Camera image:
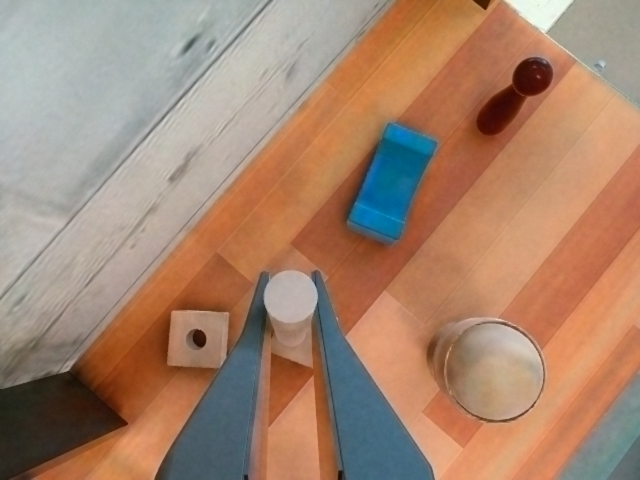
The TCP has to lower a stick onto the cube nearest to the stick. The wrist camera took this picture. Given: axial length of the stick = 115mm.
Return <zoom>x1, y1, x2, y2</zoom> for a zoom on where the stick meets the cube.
<zoom>220, 240, 370, 390</zoom>
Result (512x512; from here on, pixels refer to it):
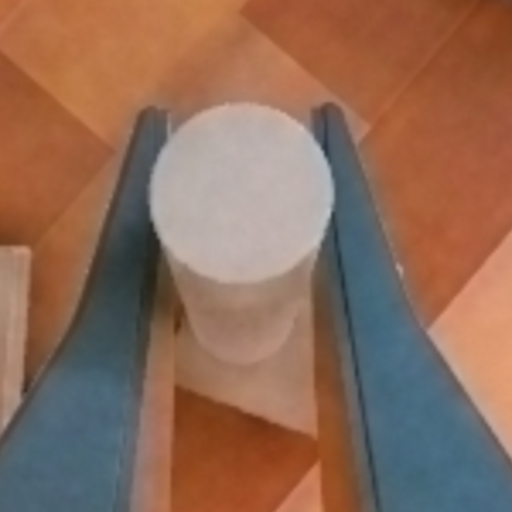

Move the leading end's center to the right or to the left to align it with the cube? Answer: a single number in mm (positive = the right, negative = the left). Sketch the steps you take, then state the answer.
Leading end at (242, 310), cube at (281, 324)
Gap along the axis ≈ 7.9 mm
Pushed straight on, it lands at (246, 307)
Its miss has a component of 35.9 px to the left
Scale that way ≈ 6.59 px/mm
Offset = 35.9 / 6.59 = 5.4 mm
So: 5.4

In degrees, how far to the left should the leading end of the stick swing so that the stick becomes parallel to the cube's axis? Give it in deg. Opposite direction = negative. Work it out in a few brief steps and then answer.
Leading end at (242, 310)
50 mm back along its center line: (237, 268)
If it were straight, that would be at (214, 337)
The difference has a component of 22.6 px to the right
At about 8.39 px/mm, that's 22.6 / 8.39 = 2.7 mm
Its back end leans asin(2.7 / 50) = 3° that way, so its leading end points to the left
So: -3

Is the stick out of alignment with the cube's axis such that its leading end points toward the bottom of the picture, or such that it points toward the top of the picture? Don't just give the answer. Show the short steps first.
Leading end at (242, 310)
50 mm back along its center line: (237, 268)
If it were straight, that would be at (214, 337)
The difference has a component of 68.4 px toward the top of the picture
At about 8.51 px/mm, that's 68.4 / 8.51 = 8.0 mm
Its back end leans asin(8.0 / 50) = 9° that way, so its leading end points toward the bottom of the picture
So: Down

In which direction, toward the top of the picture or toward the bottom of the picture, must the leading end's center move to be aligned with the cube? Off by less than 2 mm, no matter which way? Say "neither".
Down

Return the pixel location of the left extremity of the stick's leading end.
(189, 310)

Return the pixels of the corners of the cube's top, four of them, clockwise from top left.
(224, 202), (405, 269), (340, 449), (157, 379)

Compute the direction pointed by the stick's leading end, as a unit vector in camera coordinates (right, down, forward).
[-0.04, 0.27, 0.96]

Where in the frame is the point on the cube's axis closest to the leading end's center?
(279, 328)
